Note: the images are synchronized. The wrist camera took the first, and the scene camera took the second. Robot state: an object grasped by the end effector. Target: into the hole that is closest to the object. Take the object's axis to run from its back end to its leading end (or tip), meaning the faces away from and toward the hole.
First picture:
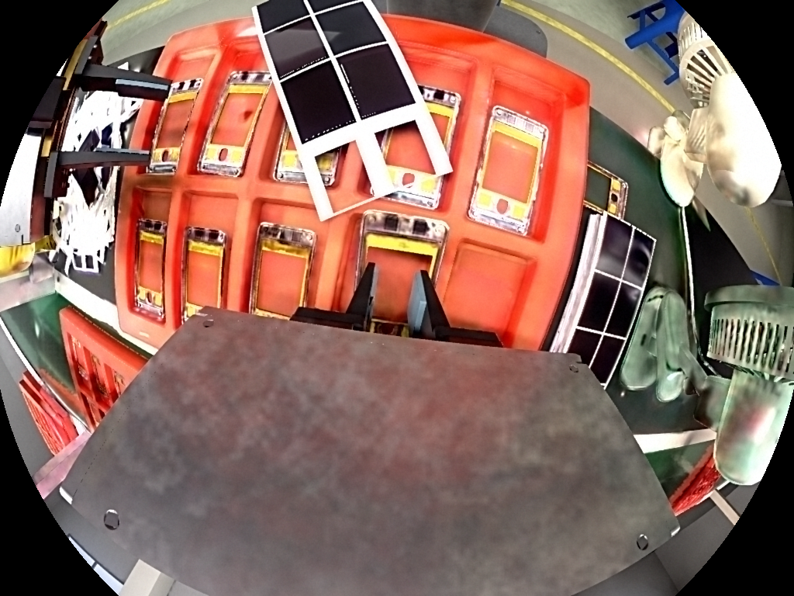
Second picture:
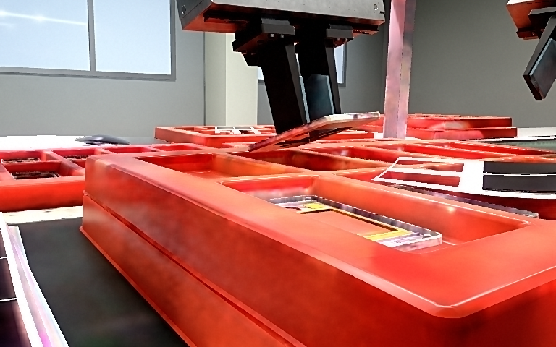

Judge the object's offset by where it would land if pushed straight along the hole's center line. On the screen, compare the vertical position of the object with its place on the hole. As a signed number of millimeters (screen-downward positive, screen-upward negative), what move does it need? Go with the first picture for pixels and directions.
+19.4 mm
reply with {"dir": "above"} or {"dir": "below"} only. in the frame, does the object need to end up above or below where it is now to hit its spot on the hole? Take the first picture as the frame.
{"dir": "below"}
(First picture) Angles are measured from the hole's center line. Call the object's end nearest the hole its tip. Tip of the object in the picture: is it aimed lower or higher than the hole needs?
higher
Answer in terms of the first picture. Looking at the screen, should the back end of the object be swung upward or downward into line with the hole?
upward
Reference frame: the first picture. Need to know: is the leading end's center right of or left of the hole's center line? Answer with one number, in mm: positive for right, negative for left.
12.5
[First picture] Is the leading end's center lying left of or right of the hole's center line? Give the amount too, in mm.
right, 12.5 mm
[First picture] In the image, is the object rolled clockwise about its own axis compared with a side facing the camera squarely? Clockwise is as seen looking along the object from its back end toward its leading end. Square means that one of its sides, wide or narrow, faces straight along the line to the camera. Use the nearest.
yes
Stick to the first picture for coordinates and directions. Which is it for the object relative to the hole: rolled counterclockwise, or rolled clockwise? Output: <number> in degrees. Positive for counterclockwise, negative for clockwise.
3
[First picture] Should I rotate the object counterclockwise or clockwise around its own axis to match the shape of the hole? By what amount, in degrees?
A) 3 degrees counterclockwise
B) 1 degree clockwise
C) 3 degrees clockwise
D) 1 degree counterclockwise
C
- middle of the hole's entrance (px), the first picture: (376,310)
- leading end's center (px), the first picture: (394,288)
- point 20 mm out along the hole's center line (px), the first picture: (374,319)
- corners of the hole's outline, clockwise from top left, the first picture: (349,211), (442,231), (401,393), (322,377)
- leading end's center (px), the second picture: (310,137)
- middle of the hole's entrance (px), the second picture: (300,159)
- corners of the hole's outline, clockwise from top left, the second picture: (223,152), (287,149), (393,166), (319,173)
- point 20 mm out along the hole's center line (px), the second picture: (301,132)
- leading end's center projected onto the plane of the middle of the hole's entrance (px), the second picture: (309,163)
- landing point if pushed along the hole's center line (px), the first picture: (394,283)
